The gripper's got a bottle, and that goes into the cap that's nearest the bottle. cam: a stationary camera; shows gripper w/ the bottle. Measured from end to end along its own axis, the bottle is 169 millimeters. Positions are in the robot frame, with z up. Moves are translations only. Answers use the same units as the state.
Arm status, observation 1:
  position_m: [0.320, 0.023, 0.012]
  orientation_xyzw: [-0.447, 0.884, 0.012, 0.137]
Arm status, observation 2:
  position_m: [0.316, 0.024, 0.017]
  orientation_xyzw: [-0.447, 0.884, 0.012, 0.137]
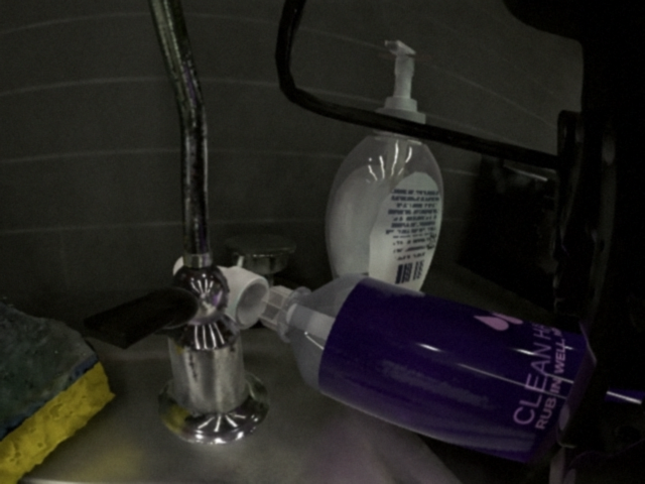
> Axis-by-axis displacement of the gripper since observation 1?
[-0.004, 0.001, 0.005]
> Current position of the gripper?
[0.316, 0.024, 0.017]
